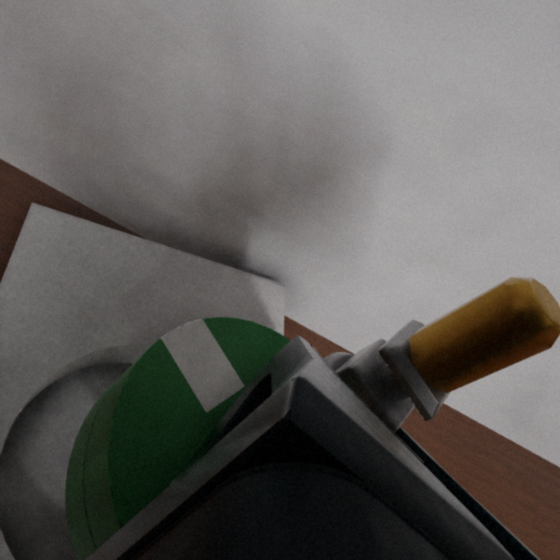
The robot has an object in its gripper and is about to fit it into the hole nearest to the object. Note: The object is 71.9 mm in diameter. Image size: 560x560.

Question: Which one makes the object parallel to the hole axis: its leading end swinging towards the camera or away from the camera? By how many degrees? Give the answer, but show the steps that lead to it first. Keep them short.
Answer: If it were straight, the object would be seen about 24° from end-on
It's seen about 31° from end-on
Its rear end leans 31 - 24 = 7° away from the camera, so its leading end points towards the camera
Answer: Away, 7°
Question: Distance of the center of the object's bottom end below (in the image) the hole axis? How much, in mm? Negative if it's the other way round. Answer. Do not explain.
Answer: 9.4
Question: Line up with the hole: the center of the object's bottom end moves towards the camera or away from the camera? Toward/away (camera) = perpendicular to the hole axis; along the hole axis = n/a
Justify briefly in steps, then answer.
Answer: Leading end at (201, 475), hole at (137, 460)
Gap along the axis ≈ 25.2 mm
Pushed straight in, it lands at (169, 482)
Its miss has a component of 28.7 px away from the camera
Scale that way ≈ 3.2 px/mm
Offset = 28.7 / 3.2 = 9.0 mm
Answer: Towards
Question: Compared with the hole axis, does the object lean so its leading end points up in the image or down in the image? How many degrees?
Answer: Down, 6°
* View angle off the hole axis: 17°
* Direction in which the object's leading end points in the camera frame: [-0.61, 0.52, 0.60]
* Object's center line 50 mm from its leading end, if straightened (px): (300, 452)
